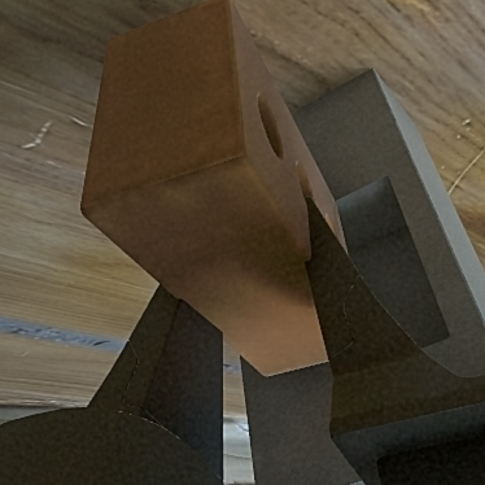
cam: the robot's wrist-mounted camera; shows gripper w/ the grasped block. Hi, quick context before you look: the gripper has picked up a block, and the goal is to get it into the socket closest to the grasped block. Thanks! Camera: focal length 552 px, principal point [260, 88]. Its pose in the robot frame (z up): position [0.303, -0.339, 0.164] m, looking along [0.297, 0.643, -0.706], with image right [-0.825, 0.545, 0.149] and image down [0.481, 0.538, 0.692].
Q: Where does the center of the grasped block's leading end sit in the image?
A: [303, 282]
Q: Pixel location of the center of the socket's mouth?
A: [364, 269]
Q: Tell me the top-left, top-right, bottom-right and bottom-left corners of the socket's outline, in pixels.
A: [299, 218], [388, 175], [450, 337], [336, 380]
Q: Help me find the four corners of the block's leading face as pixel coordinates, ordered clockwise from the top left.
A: [250, 227], [335, 201], [372, 351], [265, 378]
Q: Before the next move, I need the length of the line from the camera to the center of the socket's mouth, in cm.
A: 19.8 cm
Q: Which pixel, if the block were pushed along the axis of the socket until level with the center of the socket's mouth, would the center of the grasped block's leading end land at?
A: [316, 290]
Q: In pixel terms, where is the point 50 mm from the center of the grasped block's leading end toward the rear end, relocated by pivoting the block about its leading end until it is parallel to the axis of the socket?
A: [214, 225]
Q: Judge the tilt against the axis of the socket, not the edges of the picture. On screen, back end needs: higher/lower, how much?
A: Lower, 11°
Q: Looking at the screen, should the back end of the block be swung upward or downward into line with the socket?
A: downward
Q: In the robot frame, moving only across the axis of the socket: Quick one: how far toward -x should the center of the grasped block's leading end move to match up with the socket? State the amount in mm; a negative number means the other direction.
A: 18.8
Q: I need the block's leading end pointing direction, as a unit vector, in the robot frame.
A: [0.22, 0.97, 0.04]
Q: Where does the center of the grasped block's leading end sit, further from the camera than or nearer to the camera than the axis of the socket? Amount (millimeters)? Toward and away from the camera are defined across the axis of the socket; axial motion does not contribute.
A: Further, 11.6 mm
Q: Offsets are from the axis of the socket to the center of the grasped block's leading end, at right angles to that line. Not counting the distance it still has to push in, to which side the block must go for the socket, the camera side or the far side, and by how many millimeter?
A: To the camera side, 11.6 mm.
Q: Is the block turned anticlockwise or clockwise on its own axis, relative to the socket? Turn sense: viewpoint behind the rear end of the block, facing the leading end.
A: Clockwise
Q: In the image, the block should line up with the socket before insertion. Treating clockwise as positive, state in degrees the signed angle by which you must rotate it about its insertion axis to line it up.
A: -2°
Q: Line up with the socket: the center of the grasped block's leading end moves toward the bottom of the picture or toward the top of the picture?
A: Up
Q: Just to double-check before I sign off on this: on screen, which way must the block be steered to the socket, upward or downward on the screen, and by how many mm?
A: Upward, 14.8 mm
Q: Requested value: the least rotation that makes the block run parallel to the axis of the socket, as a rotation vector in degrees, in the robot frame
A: [-2, 0, 13]
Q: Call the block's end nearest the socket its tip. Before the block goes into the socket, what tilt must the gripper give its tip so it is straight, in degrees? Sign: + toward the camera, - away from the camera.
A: +6°
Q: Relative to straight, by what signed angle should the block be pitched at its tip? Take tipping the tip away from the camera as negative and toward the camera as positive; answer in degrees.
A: +6°
